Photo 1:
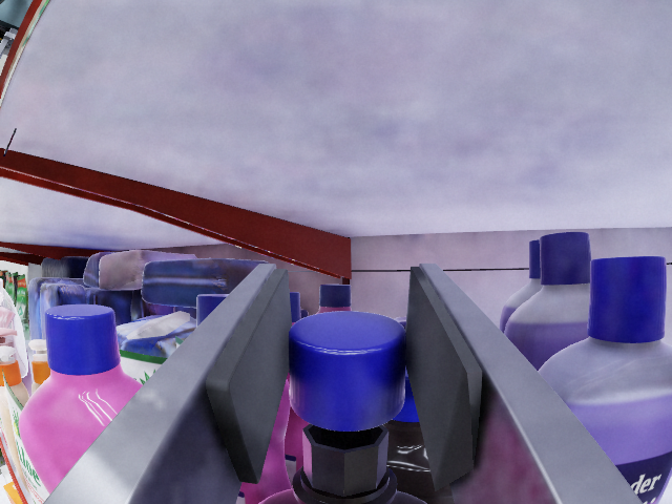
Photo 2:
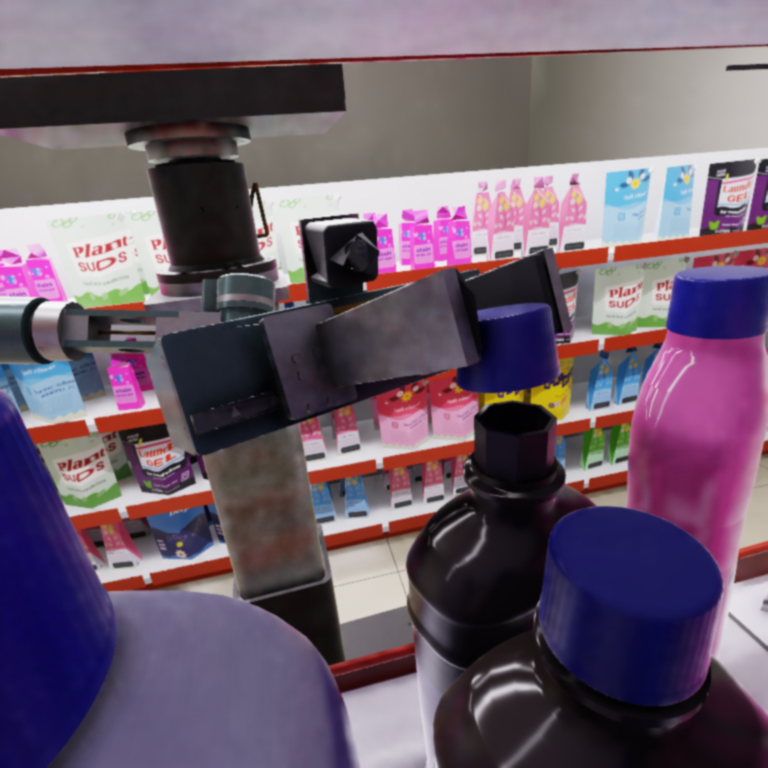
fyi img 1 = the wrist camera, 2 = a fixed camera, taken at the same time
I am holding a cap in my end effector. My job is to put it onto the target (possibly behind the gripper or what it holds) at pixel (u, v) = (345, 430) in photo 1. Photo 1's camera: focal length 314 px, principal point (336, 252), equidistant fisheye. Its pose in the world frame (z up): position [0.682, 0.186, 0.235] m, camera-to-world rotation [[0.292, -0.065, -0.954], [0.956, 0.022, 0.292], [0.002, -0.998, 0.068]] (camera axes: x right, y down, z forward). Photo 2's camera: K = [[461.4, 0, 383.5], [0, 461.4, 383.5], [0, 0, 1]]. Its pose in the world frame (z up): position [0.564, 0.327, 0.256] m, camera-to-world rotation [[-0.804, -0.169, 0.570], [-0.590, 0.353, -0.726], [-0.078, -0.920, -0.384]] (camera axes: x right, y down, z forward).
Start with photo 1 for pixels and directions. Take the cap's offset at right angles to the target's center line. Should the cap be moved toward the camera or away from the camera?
away from the camera
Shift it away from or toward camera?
Away
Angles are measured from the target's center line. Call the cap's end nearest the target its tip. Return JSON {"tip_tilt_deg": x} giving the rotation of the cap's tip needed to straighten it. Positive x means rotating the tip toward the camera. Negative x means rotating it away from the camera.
{"tip_tilt_deg": 11}
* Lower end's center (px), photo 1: (347, 396)
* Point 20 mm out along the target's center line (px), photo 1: (346, 362)
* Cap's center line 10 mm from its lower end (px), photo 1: (347, 362)
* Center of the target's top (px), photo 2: (515, 417)
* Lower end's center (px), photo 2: (507, 378)
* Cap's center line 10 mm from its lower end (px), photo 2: (503, 343)
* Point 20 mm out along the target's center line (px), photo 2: (517, 352)
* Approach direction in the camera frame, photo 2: [0.08, 0.92, 0.38]
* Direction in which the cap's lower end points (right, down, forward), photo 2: [0.18, 0.96, 0.23]
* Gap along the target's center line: 11.5 mm
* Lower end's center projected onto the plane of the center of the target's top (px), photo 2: (506, 414)
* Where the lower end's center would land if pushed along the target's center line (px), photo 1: (346, 435)
